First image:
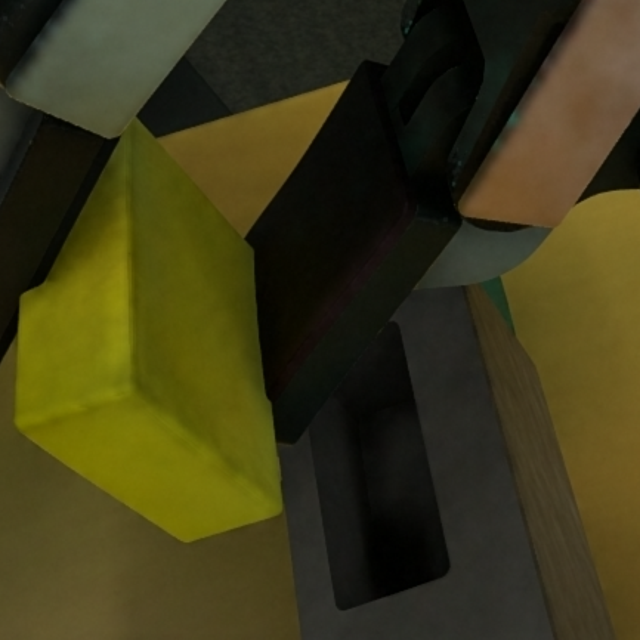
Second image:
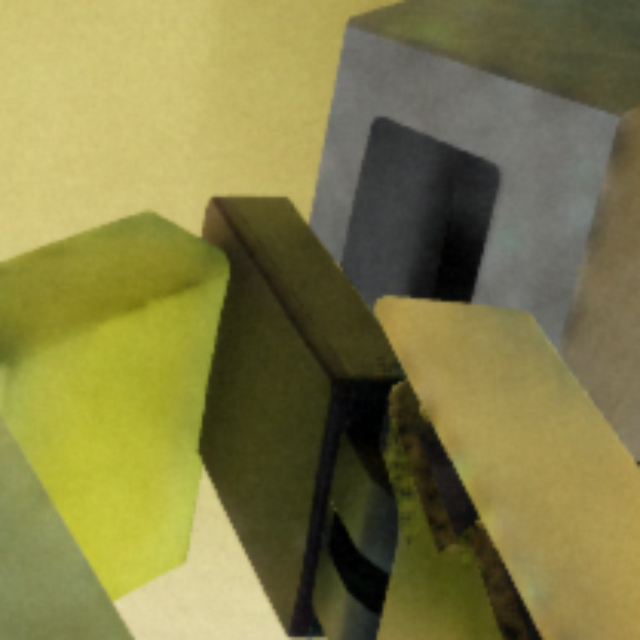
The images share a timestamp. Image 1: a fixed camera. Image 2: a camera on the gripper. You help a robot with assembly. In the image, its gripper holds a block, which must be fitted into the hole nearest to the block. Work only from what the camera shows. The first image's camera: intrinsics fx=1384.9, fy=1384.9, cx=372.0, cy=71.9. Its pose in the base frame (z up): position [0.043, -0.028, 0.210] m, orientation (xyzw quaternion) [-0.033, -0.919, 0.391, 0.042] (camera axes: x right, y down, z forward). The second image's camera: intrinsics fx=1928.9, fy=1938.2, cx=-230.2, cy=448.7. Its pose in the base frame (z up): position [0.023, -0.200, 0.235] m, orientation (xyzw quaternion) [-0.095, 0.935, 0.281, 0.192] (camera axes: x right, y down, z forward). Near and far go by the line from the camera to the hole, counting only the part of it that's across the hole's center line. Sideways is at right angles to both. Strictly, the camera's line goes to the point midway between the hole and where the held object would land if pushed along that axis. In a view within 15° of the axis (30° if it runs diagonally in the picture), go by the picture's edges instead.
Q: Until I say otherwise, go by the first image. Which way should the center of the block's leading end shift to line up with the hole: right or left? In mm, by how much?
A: Right, 6.5 mm
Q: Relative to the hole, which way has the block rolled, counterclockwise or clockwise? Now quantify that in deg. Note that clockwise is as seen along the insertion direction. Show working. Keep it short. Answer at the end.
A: Across its leading end, its midline runs from (177, 411) to (275, 375)
Matched to the hole, that would run from (177, 413) to (275, 373)
So it's rolled about 2° clockwise
Final answer: Clockwise, 2 degrees
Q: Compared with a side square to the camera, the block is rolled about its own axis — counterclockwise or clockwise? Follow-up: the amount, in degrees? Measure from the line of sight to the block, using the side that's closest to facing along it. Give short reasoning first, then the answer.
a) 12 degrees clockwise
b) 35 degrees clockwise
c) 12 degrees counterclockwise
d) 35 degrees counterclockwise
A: Across its leading end, its midline runs from (177, 411) to (275, 375)
Square to the camera, that would run from (187, 436) to (264, 351)
So it's rolled about 35° clockwise
Final answer: b
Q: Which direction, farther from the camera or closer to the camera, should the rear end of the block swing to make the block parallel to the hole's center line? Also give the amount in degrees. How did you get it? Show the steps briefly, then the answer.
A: If it were straight, the block would be seen about 42° from end-on
It's seen about 40° from end-on
Its rear end leans 42 - 40 = 2° closer to the camera, so its leading end points farther from the camera
Final answer: Farther, 2 degrees
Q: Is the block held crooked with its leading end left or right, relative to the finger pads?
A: Right
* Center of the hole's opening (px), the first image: (368, 455)
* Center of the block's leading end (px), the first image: (226, 393)
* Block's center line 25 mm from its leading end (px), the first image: (97, 273)
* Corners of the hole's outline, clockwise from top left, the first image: (297, 356), (397, 315), (452, 573), (335, 616)
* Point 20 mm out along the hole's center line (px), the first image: (292, 372)
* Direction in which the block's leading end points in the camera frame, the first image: [0.40, 0.60, 0.69]
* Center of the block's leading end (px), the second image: (171, 387)
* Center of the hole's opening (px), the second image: (397, 311)
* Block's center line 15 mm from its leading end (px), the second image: (53, 443)
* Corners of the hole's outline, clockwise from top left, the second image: (370, 112), (504, 162), (423, 501), (305, 440)
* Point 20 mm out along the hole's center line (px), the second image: (260, 372)
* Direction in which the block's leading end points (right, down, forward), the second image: [0.78, -0.34, 0.52]
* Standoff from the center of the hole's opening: 24.5 mm
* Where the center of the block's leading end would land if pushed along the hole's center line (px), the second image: (340, 314)
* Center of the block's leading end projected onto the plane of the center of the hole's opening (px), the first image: (326, 493)
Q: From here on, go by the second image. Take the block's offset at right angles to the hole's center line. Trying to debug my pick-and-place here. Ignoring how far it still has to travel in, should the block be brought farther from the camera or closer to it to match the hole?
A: Closer
